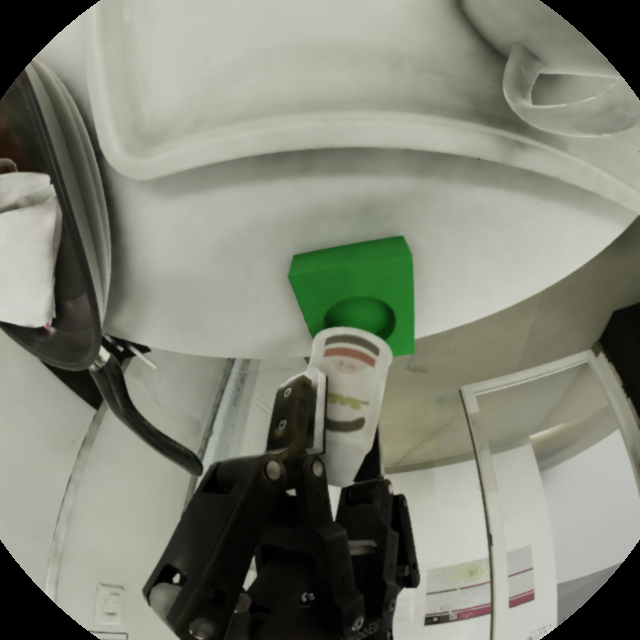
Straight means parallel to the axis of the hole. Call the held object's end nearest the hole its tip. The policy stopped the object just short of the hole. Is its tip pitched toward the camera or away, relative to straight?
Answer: Its tip is pitched toward the camera.
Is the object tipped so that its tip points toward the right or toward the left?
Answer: Its tip points toward the right.
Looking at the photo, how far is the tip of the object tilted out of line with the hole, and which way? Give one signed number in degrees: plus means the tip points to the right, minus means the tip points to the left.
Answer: 13°
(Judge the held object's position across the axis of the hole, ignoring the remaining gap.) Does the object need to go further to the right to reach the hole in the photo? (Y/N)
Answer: Y
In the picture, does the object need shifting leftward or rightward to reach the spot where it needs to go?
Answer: It needs shifting rightward.
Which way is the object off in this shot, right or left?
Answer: It's off to the left.
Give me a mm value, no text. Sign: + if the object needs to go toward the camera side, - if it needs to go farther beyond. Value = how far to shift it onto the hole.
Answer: -5
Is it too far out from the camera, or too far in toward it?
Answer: Too far in toward the camera, 5 mm.
